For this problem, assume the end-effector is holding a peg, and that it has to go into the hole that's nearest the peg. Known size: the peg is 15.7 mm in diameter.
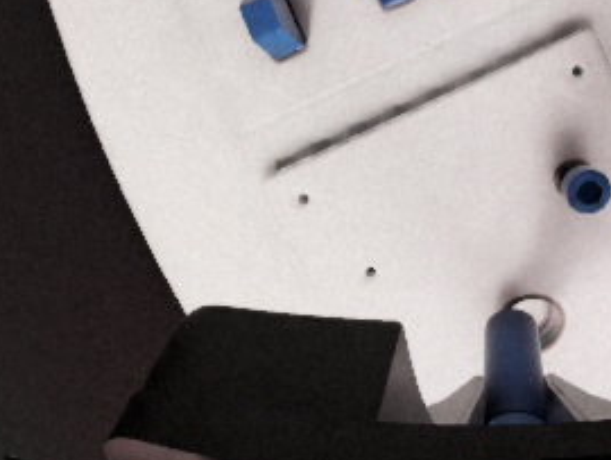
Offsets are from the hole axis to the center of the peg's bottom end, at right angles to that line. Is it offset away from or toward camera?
Toward
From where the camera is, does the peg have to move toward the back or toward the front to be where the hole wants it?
back
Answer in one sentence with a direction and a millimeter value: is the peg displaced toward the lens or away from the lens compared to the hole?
It is displaced 6.0 mm toward the lens.
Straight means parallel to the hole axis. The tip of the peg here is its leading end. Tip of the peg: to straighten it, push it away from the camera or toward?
Away
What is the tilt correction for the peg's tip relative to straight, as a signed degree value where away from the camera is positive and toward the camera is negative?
+3.4°
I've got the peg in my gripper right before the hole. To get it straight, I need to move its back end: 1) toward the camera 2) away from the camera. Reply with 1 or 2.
1
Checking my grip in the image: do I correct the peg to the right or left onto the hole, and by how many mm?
Right, 6.2 mm
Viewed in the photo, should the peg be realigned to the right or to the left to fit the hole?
Right
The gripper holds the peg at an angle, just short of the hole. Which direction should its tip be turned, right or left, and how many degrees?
Left, 8.4 degrees
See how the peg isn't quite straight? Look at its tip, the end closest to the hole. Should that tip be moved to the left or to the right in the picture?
Left
